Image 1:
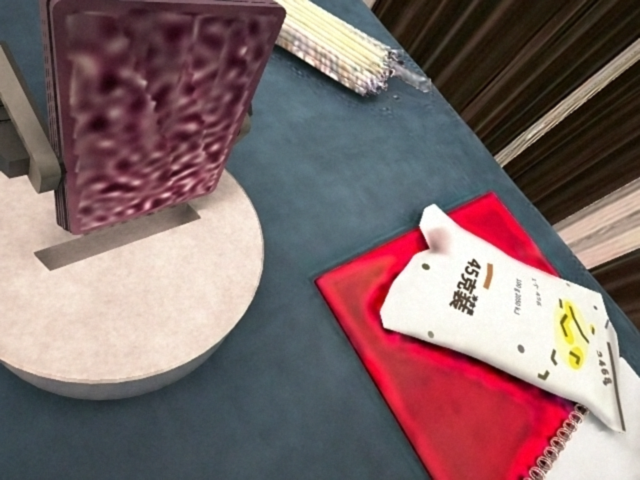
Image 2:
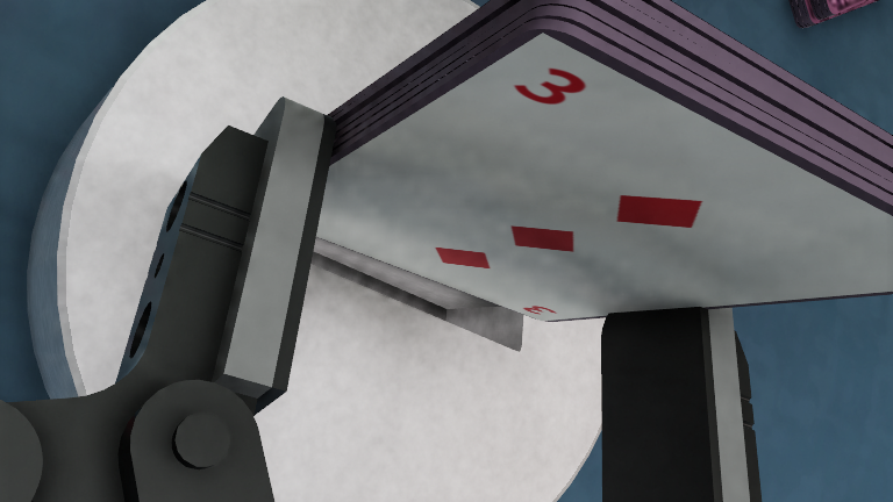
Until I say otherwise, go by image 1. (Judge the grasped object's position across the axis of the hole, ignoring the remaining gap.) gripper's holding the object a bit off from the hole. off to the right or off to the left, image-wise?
to the right
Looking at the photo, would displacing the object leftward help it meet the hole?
Yes
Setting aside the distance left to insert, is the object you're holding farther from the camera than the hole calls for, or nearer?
Farther
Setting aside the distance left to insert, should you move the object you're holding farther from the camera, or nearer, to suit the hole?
Nearer
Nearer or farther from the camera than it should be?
farther
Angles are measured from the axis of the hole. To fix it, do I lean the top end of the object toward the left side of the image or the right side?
Left side
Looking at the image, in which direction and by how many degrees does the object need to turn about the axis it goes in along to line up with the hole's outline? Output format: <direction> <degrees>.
clockwise 2
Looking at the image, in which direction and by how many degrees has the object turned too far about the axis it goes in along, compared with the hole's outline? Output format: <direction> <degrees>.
counterclockwise 2
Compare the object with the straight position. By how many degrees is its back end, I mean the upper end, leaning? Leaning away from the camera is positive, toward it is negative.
+2°
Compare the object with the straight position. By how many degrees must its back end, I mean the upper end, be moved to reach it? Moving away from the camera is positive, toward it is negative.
-2°
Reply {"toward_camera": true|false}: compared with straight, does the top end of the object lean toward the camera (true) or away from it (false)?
{"toward_camera": false}
